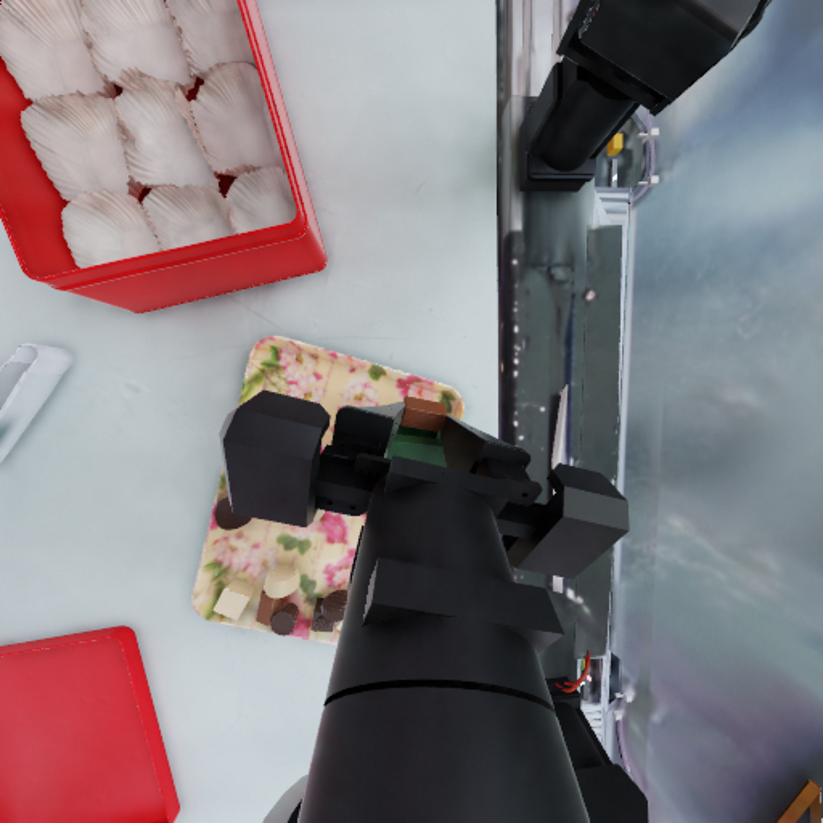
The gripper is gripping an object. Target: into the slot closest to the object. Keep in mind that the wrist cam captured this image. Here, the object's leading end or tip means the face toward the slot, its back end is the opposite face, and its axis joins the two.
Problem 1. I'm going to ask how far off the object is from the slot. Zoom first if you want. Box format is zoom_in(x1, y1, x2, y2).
zoom_in(340, 330, 510, 500)
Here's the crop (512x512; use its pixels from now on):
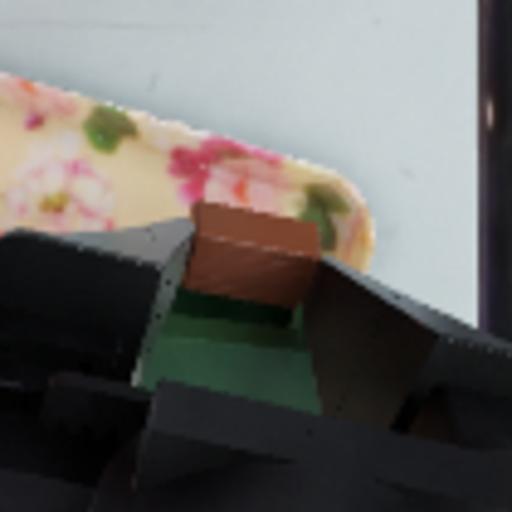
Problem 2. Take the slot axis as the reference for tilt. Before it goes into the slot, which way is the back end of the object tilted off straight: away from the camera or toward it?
The back end is tilted 9° toward the camera.
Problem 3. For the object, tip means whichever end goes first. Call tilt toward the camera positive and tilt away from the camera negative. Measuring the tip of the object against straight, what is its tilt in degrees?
-9°
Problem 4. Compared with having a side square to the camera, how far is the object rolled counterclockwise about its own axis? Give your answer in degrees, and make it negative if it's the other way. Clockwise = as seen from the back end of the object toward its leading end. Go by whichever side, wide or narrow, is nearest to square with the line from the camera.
+16
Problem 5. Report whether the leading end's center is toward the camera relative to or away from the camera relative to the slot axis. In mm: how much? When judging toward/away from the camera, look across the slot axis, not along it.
Can't tell exactly from this view: probably between 6.0 mm toward and 6.0 mm away. A closer look or another angle would help.
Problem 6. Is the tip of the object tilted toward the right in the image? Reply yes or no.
no
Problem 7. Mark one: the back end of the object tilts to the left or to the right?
right
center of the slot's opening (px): (234, 306)
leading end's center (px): (237, 286)
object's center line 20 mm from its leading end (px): (258, 229)
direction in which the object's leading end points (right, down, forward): [-0.26, 0.77, 0.58]
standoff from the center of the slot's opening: 6.9 mm
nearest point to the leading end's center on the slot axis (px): (237, 285)
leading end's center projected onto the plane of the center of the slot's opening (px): (233, 306)
